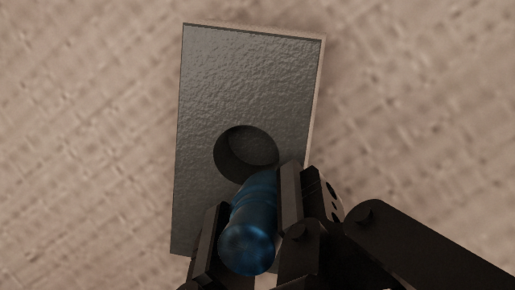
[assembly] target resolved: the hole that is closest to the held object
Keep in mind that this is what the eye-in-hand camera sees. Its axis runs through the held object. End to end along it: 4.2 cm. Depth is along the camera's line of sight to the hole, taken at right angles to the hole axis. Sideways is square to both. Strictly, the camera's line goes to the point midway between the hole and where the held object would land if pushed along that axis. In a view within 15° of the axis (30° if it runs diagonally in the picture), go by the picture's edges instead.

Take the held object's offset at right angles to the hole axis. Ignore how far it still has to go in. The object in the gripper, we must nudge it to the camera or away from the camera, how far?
To the camera, 5.9 mm.
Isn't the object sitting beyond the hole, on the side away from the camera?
Yes
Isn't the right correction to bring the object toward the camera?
Yes
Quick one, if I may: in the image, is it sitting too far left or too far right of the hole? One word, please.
right
